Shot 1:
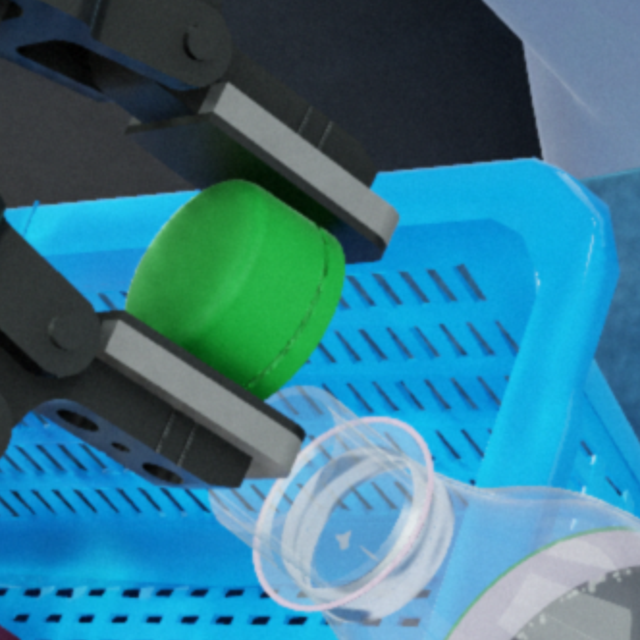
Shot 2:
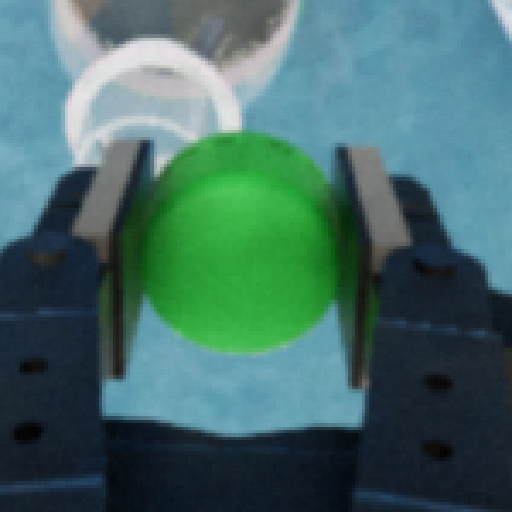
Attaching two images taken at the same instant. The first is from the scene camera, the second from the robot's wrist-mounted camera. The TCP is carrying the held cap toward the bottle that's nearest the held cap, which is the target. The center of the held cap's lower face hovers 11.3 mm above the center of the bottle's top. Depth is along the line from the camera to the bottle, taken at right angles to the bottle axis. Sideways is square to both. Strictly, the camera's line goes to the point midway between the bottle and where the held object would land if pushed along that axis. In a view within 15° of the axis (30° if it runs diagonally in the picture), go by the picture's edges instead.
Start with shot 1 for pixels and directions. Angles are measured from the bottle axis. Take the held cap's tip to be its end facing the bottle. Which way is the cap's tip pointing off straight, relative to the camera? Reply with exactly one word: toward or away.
toward
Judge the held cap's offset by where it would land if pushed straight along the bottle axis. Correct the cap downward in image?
Yes
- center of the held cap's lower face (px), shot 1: (272, 321)
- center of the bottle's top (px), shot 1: (275, 458)
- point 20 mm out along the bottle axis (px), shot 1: (192, 390)
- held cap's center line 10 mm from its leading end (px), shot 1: (222, 287)
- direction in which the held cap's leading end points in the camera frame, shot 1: [0.70, 0.48, 0.53]
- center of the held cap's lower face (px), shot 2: (241, 219)
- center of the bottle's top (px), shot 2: (144, 178)
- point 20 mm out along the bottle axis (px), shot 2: (132, 253)
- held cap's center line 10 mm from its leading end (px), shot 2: (240, 248)
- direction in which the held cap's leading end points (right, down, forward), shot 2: [0.06, -0.33, 0.94]
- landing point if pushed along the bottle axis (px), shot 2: (242, 178)
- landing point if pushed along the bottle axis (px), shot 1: (318, 360)
